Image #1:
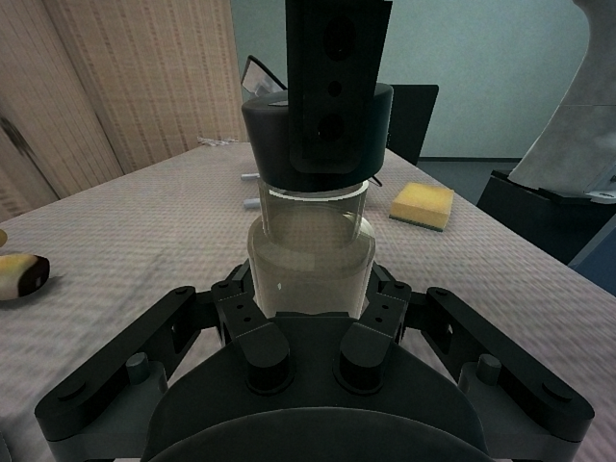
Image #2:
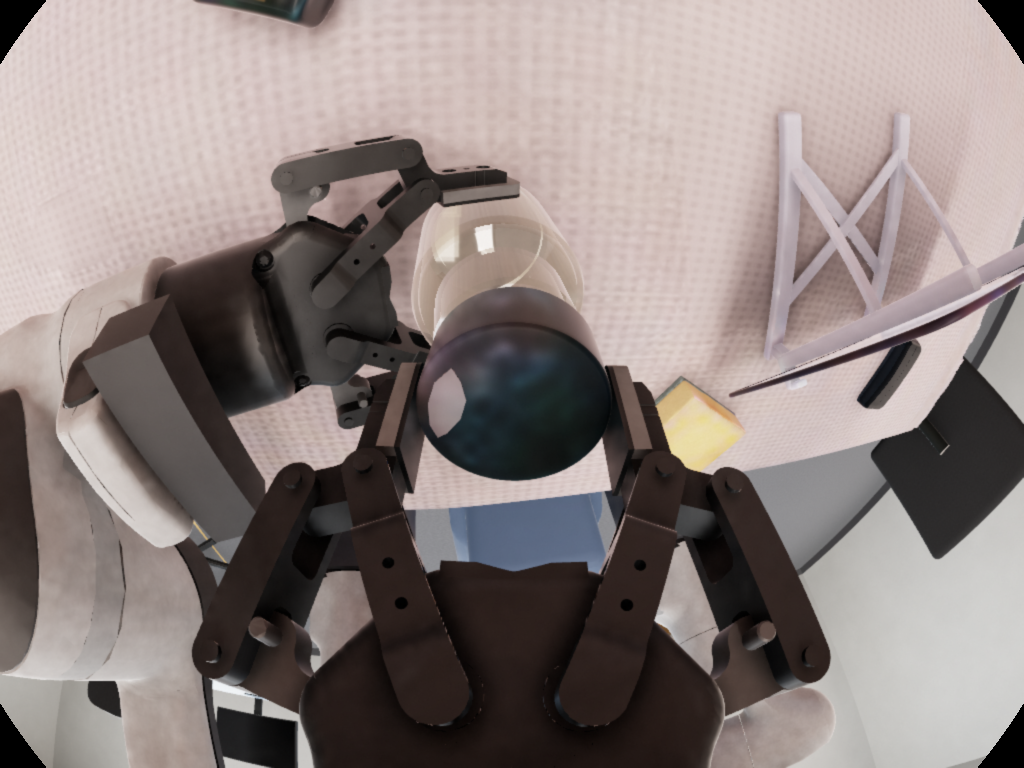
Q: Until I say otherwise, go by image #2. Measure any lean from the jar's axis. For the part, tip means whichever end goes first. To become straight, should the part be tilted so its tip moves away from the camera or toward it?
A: It should be tilted so its tip moves toward the camera.
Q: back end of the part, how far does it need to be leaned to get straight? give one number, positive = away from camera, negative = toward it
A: +8°
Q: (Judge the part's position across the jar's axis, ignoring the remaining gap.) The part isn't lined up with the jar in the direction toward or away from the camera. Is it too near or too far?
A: Too far
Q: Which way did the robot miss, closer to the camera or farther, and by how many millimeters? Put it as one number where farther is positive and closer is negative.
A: +3.2 mm
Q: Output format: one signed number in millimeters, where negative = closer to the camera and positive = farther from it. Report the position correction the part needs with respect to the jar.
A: -3.2
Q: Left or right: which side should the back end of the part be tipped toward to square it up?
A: Right
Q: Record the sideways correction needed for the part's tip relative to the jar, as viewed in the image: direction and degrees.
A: Left, 7°
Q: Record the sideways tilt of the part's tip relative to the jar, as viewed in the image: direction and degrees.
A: Right, 7°
